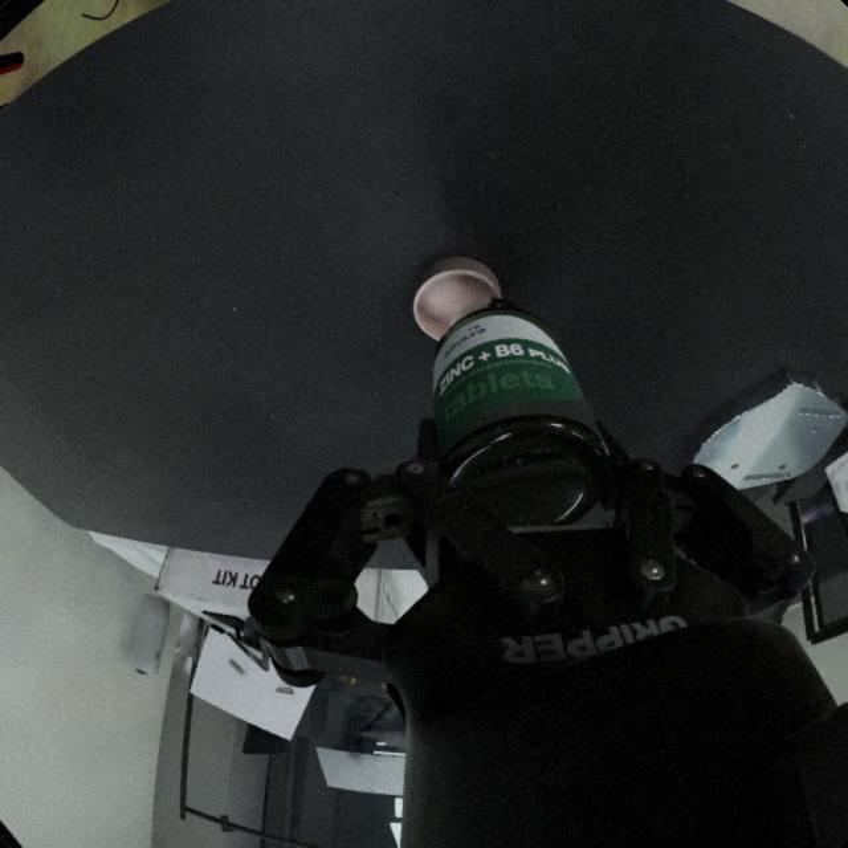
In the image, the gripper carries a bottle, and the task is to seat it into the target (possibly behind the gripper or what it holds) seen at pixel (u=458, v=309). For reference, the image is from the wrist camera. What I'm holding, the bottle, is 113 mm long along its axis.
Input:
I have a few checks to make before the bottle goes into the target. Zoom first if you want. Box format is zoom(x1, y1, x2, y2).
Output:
zoom(300, 220, 660, 580)
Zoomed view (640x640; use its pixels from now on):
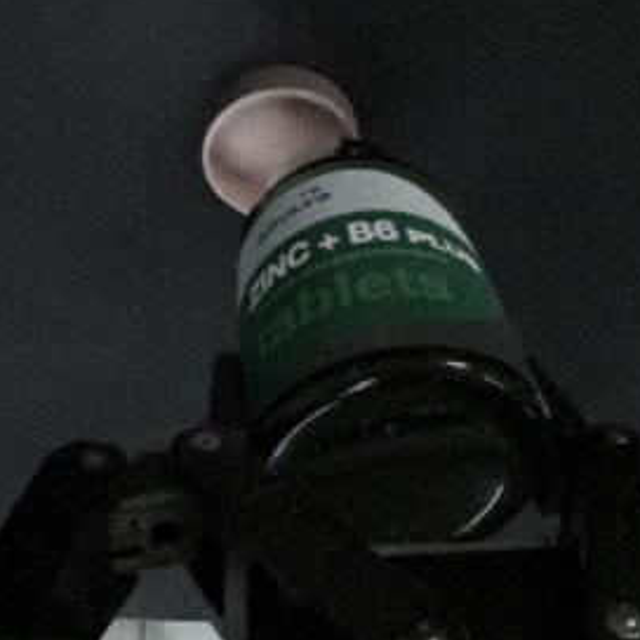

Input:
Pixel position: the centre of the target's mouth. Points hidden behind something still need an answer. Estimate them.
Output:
x=282, y=159

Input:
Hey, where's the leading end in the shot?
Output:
x=339, y=207

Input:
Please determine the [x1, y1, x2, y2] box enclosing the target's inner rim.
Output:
[209, 96, 354, 215]

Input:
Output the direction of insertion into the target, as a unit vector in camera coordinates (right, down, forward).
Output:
[0.04, -0.76, 0.65]

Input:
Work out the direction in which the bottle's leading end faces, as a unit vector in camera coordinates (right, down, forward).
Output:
[0.02, -0.65, 0.76]

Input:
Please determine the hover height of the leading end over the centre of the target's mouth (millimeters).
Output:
21.4

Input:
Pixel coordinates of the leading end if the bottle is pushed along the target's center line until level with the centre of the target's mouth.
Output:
x=333, y=168

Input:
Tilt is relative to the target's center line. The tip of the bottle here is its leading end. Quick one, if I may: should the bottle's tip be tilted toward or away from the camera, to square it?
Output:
Toward

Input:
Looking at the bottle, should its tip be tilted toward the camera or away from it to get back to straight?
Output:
toward

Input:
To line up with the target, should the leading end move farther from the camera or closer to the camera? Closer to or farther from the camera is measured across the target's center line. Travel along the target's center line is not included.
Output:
closer

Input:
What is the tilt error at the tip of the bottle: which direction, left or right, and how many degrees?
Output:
Left, 2°
